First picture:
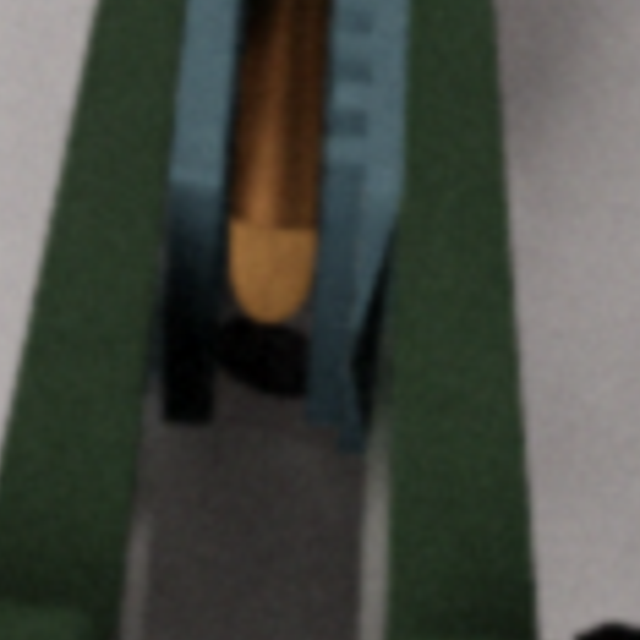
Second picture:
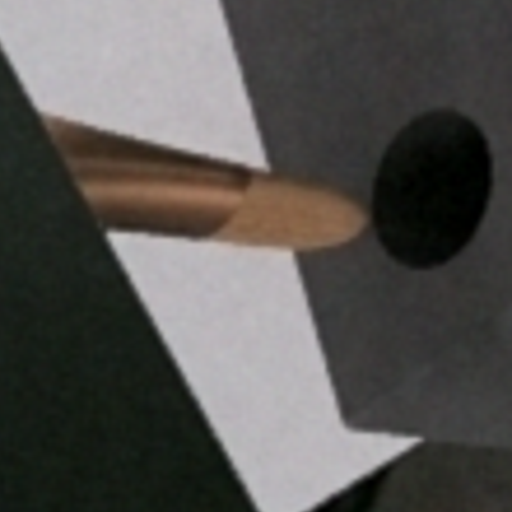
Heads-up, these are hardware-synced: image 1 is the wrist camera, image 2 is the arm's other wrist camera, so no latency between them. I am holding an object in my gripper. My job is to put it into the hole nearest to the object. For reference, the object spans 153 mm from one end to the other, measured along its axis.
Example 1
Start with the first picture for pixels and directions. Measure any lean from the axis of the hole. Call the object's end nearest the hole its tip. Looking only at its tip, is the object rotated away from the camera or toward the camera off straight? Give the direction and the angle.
Toward the camera, 7°

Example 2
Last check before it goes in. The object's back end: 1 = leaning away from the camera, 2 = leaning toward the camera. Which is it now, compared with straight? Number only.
1

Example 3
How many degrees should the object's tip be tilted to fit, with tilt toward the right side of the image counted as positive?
-14°

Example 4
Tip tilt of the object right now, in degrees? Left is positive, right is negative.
-14°

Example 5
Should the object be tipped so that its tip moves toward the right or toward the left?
Its tip should move toward the left.

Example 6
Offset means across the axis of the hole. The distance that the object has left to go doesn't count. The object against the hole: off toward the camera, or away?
toward the camera

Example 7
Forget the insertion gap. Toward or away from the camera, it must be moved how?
Away from the camera

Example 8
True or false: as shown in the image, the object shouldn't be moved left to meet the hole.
True

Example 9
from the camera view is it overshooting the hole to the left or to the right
to the left

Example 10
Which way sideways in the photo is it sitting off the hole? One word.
left
